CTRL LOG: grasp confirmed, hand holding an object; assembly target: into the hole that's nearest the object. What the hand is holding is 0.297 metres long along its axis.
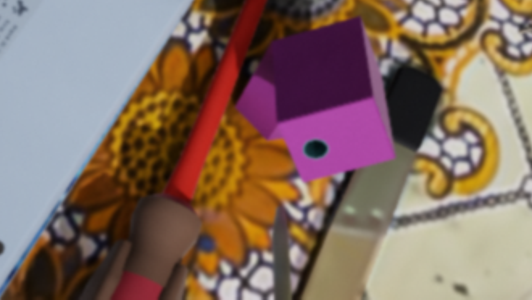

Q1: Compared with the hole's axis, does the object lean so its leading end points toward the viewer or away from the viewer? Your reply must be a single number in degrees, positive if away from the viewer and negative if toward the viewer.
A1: 10.0
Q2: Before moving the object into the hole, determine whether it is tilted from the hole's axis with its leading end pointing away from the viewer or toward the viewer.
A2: Away
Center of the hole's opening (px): (315, 149)
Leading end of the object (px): (279, 206)
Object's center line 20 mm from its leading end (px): (281, 258)
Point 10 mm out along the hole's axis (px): (318, 176)
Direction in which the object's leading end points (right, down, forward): [0.00, -0.42, 0.91]
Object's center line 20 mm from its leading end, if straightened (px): (283, 269)
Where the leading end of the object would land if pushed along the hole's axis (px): (276, 151)
